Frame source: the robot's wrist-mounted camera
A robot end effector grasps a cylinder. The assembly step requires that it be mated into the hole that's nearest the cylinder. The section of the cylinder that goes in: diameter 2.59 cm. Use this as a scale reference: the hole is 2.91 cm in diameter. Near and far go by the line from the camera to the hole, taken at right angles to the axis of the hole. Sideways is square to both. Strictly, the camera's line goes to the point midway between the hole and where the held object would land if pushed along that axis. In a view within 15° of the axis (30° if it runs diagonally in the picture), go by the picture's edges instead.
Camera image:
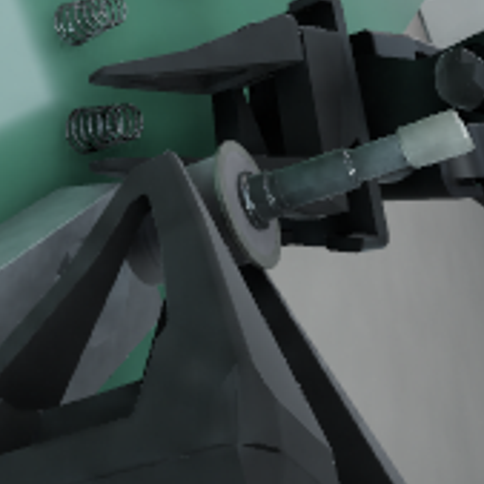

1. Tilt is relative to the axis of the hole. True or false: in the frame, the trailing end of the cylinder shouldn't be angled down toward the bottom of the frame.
False

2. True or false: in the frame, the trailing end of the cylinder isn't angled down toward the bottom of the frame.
True

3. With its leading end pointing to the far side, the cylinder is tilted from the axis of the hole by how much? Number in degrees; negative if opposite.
-7

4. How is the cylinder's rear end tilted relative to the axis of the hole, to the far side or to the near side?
far side

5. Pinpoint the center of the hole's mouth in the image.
[93, 288]

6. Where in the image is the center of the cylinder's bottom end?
[145, 236]

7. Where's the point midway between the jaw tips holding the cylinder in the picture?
[182, 193]

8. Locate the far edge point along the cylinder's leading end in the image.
[170, 240]

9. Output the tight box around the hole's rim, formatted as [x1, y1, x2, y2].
[53, 233, 128, 348]

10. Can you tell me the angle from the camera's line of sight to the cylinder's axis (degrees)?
57

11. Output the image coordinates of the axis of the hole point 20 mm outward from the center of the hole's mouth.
[143, 292]

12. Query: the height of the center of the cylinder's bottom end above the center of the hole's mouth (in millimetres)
23.4

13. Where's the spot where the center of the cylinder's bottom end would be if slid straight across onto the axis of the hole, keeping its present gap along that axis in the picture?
[153, 293]

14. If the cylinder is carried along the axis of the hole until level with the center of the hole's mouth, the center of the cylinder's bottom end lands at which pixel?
[88, 236]
